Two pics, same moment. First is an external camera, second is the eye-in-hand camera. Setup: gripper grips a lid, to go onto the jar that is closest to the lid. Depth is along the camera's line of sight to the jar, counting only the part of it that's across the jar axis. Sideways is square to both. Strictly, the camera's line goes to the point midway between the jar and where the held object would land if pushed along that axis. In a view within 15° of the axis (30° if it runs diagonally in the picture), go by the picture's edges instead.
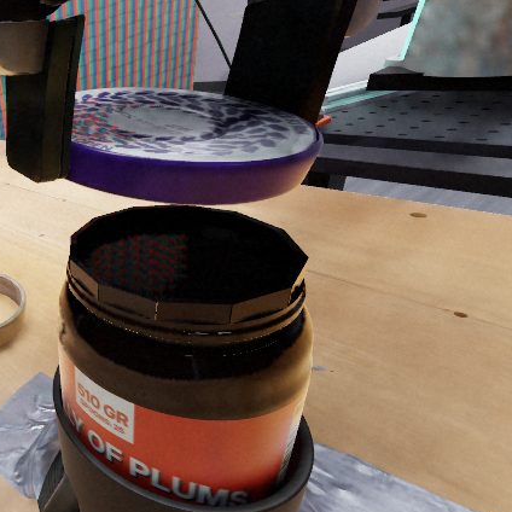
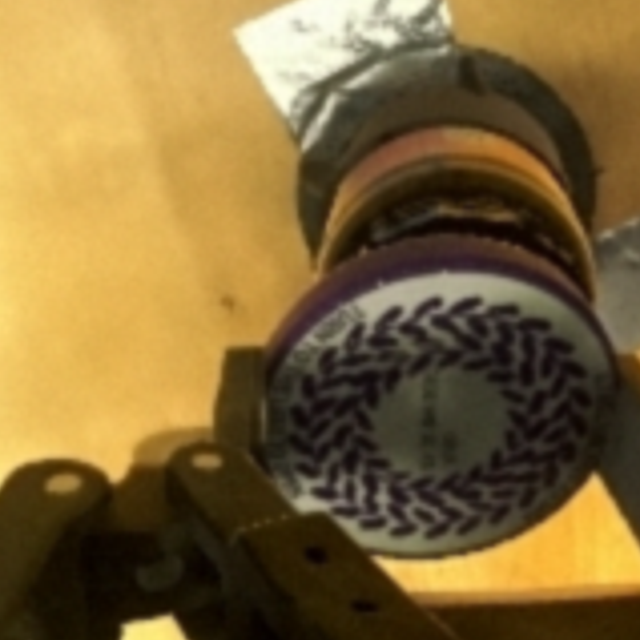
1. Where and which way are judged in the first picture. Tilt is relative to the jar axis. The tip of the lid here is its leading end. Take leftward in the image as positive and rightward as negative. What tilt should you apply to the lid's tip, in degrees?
-12°

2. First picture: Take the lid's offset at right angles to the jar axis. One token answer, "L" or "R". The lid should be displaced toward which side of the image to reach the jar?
R
